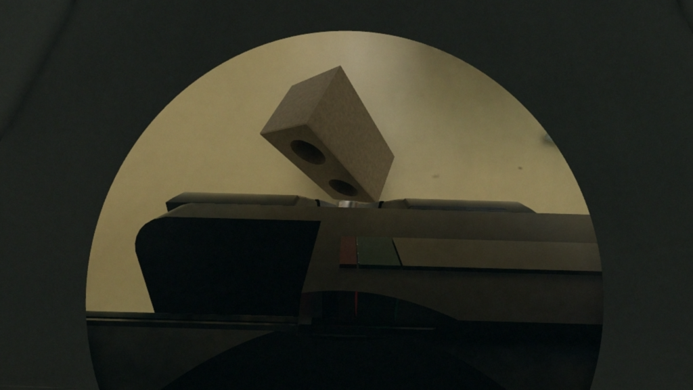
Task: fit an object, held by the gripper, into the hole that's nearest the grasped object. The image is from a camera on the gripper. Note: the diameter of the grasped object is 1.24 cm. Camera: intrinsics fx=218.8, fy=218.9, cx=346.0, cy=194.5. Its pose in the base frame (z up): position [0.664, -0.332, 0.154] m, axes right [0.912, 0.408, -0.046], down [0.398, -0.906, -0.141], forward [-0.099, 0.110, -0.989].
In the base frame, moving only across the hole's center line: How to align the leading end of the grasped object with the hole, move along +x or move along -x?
-x
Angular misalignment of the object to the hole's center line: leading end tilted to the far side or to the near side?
Near side
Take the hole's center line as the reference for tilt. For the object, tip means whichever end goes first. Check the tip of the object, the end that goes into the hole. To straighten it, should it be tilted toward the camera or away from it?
Away from it
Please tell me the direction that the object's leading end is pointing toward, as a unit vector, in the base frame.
[-0.39, 0.92, -0.02]
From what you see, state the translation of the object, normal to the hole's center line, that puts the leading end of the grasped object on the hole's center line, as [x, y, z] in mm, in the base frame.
[-5.1, -0.7, -1.8]
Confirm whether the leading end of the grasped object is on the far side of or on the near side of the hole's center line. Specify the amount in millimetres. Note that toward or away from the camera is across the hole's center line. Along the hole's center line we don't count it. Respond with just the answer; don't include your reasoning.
2 mm to the near side
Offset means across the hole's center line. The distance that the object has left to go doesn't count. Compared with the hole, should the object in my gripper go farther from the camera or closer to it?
It should go farther from the camera.
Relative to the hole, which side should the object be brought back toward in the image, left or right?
Left
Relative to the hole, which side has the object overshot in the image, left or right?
Right
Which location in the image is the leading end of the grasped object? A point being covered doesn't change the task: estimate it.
(347, 202)
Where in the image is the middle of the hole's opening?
(343, 188)
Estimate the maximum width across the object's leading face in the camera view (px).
24
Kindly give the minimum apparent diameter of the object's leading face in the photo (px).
3
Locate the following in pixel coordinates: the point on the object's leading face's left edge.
(335, 201)
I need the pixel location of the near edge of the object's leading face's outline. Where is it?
(349, 200)
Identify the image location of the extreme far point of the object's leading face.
(345, 203)
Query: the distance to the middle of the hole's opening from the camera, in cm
11.7 cm
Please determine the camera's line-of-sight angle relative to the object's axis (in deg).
83
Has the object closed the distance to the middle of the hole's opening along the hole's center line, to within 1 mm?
No
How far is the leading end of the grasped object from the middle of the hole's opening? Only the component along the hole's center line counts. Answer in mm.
7 mm
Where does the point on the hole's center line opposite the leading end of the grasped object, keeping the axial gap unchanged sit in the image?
(338, 199)
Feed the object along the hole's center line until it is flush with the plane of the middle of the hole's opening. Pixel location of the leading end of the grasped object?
(352, 190)
